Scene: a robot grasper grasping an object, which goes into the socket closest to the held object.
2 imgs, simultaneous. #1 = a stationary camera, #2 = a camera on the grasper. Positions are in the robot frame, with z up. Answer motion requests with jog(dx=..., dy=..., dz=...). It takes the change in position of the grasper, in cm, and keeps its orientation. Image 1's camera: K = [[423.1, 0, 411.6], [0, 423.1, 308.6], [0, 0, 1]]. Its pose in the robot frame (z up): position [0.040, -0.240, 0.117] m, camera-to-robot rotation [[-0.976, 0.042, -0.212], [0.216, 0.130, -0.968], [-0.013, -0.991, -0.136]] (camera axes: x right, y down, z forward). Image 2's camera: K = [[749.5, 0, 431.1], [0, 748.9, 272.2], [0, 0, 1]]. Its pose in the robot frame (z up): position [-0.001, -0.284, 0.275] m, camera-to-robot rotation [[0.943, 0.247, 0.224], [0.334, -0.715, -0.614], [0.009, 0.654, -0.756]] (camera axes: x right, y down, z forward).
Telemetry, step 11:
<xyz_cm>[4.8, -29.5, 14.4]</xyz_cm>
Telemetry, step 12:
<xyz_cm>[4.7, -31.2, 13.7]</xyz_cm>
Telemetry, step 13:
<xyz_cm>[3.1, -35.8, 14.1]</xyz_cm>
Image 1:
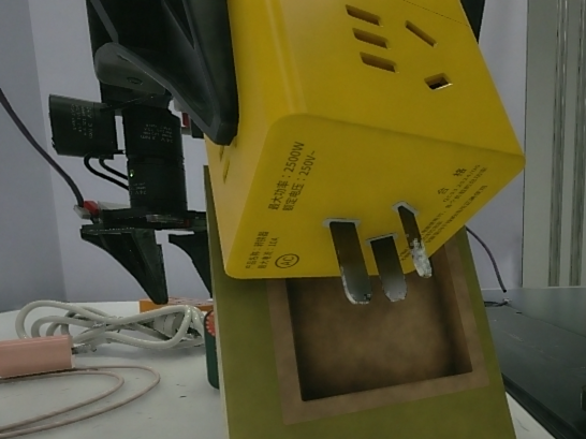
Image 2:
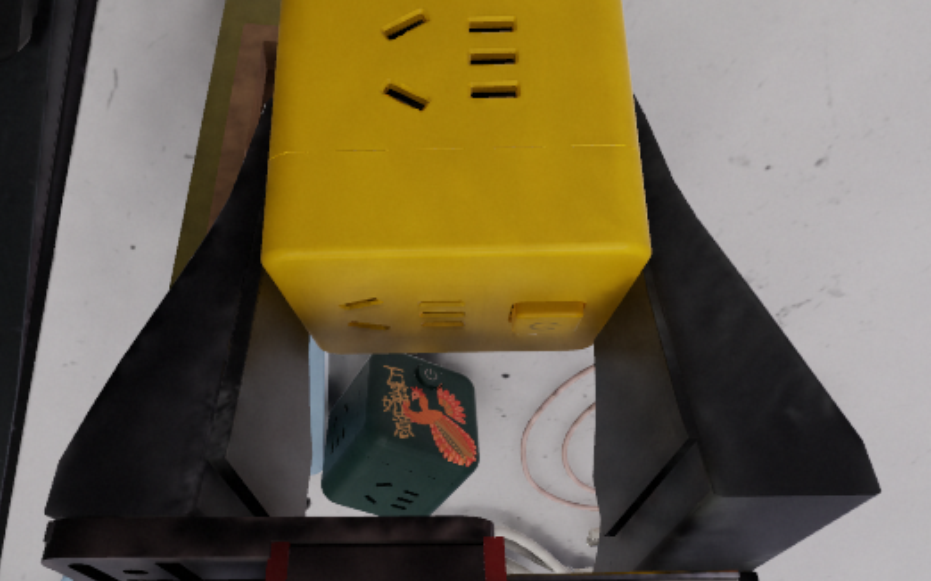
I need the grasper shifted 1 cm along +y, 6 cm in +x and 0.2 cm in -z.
jog(dx=6.0, dy=1.0, dz=-0.2)
